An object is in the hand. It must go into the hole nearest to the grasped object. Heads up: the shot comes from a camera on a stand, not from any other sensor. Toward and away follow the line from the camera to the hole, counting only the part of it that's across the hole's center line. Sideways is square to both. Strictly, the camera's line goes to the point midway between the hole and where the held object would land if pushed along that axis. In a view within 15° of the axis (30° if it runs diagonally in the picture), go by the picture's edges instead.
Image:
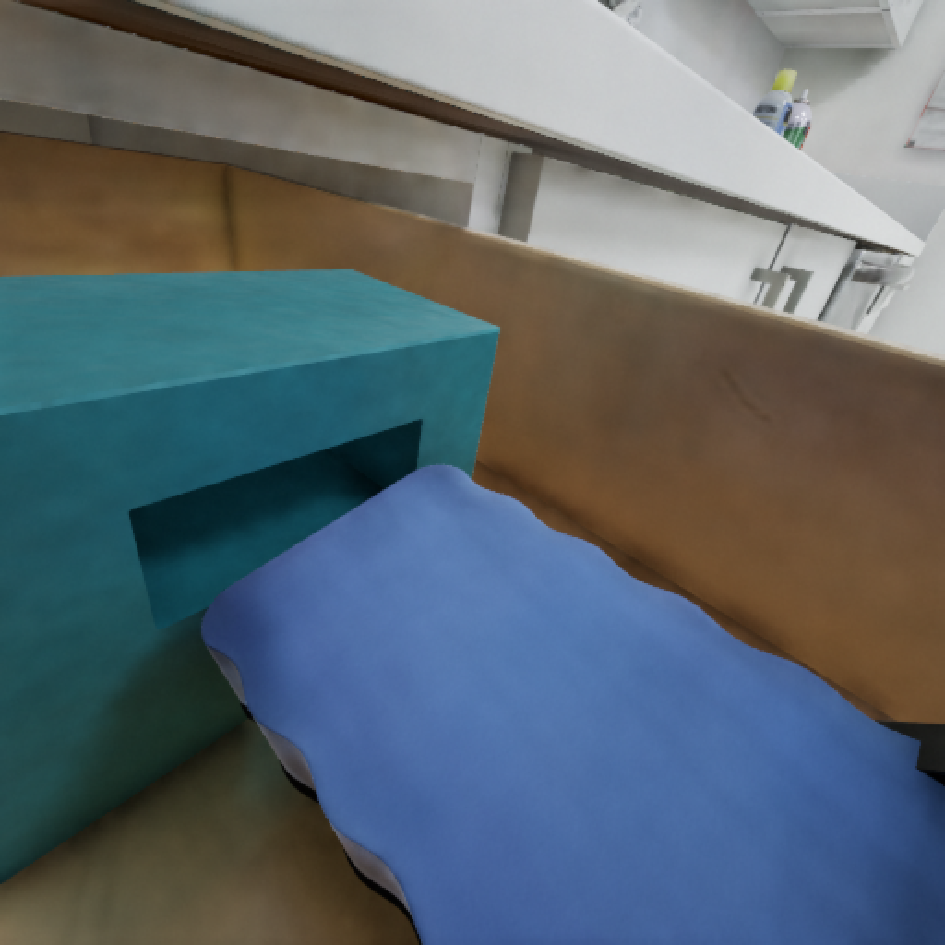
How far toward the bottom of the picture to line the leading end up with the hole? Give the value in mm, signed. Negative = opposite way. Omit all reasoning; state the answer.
-3

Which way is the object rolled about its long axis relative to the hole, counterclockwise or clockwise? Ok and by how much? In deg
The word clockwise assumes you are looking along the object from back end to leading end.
Counterclockwise, 11 degrees

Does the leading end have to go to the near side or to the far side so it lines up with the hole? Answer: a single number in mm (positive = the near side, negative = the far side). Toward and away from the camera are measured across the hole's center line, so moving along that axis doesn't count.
8

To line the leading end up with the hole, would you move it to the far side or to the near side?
Near side

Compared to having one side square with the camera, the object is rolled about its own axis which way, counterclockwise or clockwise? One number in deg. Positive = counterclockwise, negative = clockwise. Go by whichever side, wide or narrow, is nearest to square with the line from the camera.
-21
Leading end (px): (339, 561)
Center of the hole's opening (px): (308, 510)
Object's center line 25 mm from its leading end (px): (430, 641)
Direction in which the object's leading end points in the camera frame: [-0.74, -0.43, 0.52]
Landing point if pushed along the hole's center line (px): (317, 541)
